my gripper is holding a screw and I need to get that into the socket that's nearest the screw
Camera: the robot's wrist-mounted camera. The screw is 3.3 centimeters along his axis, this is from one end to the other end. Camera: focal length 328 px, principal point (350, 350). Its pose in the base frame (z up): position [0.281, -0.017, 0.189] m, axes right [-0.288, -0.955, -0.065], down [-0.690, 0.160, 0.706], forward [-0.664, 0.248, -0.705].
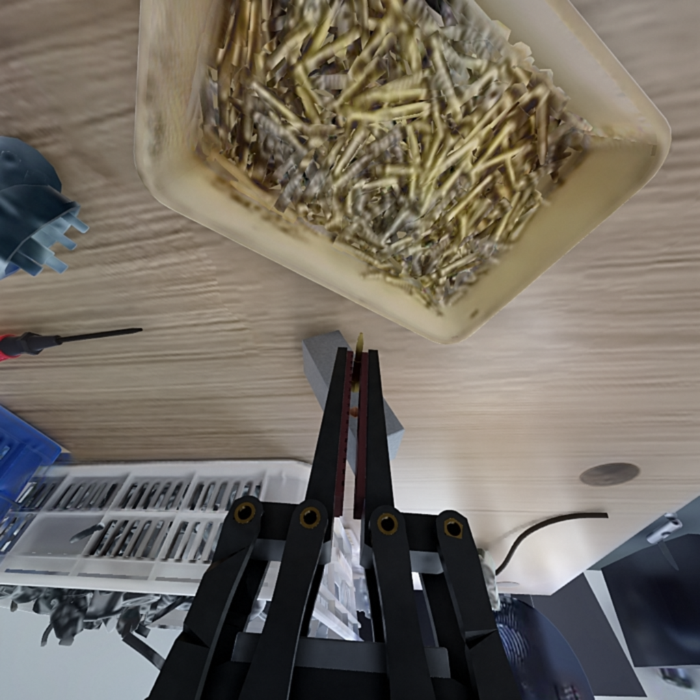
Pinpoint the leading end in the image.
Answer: (354, 389)

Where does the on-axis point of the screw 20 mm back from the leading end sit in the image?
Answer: (358, 356)

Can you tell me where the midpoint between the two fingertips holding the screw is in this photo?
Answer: (356, 368)

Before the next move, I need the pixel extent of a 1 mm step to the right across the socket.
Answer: 1.6

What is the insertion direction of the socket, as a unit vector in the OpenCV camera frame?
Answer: [-0.06, 0.70, 0.71]

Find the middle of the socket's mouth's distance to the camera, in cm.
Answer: 20.4 cm

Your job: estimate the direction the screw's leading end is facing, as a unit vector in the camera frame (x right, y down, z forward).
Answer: [-0.09, 0.87, 0.49]

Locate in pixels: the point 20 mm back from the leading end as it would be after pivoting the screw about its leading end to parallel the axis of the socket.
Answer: (357, 363)

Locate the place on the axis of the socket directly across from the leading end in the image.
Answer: (359, 379)

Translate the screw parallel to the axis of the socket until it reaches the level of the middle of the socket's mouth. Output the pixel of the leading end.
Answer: (350, 421)

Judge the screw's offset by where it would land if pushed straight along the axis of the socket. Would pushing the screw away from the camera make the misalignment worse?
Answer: No

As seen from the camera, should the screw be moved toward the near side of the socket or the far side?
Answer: far

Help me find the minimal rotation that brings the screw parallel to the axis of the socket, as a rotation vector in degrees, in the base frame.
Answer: [-6, -15, 1]

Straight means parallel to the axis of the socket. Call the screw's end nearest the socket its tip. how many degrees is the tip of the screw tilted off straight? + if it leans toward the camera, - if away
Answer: +16°

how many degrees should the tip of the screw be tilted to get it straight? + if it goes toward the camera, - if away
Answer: -16°

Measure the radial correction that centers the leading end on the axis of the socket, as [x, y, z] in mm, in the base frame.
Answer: [-0.9, -2.3, -7.2]
